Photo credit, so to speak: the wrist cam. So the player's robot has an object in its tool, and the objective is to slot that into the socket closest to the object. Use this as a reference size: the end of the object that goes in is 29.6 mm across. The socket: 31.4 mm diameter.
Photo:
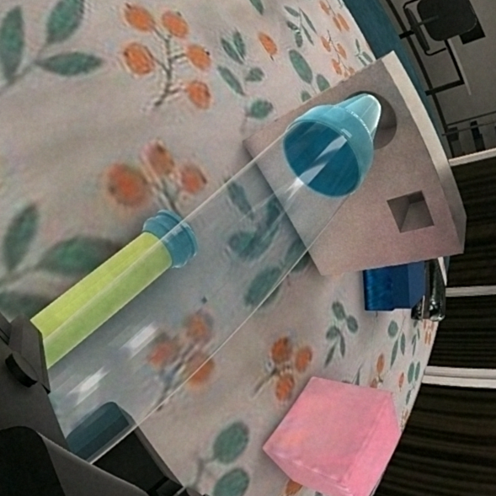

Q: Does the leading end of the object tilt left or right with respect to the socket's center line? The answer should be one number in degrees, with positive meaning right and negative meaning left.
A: 4

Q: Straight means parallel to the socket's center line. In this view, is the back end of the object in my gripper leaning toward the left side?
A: Yes

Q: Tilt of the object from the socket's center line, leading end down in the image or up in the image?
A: Up

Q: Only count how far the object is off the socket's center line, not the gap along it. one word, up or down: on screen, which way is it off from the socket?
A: up
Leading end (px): [368, 106]
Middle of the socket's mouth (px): [367, 120]
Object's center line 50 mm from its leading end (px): [313, 167]
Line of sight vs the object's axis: 33°
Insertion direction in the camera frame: [0.67, -0.52, 0.53]
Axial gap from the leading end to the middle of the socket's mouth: 23 mm
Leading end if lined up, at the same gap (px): [355, 136]
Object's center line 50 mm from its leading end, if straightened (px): [329, 149]
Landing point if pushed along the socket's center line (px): [378, 94]
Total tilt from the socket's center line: 12°
